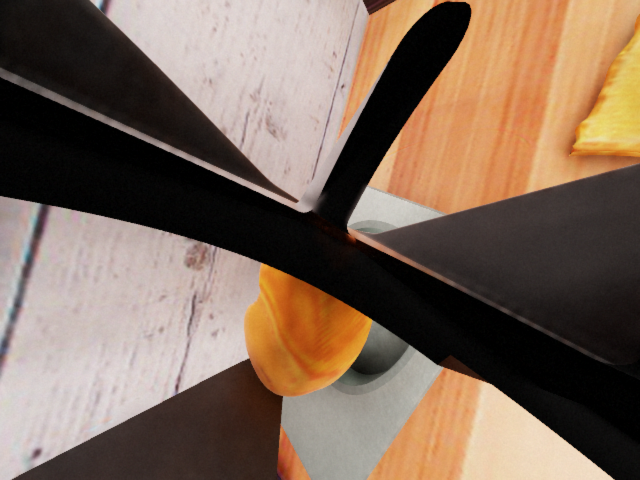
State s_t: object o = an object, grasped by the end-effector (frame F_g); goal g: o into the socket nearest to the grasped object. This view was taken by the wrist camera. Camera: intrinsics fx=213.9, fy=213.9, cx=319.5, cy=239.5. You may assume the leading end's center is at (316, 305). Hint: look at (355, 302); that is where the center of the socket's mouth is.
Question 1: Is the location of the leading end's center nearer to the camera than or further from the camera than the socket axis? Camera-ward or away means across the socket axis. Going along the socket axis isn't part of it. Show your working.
Leading end at (316, 305), socket at (355, 302)
Gap along the axis ≈ 15.7 mm
Pushed straight in, it lands at (338, 304)
Its miss has a component of 17.7 px further from the camera
Scale that way ≈ 1.89 px/mm
Offset = 17.7 / 1.89 = 9.4 mm
Answer: further

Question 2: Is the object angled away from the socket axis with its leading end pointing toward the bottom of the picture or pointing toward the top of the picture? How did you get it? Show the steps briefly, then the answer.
Leading end at (316, 305)
20 mm back along its center line: (279, 310)
If it were straight, that would be at (279, 309)
The difference has a component of 1.8 px toward the bottom of the picture
At about 3.11 px/mm, that's 1.8 / 3.11 = 0.6 mm
Its rear end leans asin(0.6 / 20) = 2° that way, so its leading end points toward the top of the picture
Answer: up

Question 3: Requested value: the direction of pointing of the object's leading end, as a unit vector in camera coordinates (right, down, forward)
[0.61, 0.16, 0.77]

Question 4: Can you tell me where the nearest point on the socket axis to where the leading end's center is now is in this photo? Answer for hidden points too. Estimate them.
(335, 304)
